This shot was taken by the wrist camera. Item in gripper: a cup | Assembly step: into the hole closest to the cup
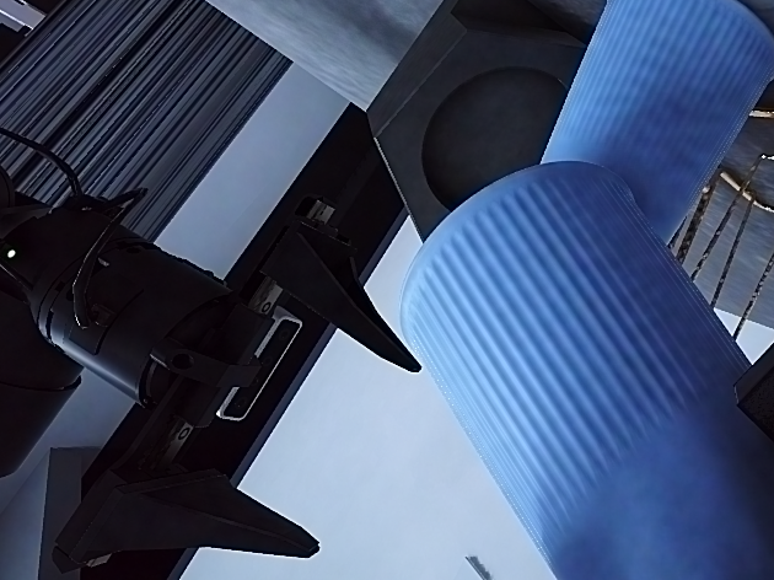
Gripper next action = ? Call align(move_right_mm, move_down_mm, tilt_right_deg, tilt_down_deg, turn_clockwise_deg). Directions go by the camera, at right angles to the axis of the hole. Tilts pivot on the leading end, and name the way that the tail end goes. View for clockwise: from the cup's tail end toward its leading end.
align(26.5, 10.6, -8, -11, 0)
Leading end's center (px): [527, 268]
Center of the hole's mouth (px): [509, 148]
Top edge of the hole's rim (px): [504, 66]
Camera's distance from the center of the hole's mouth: 31.3 cm
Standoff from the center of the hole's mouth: 112.3 mm
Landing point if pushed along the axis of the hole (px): [454, 137]
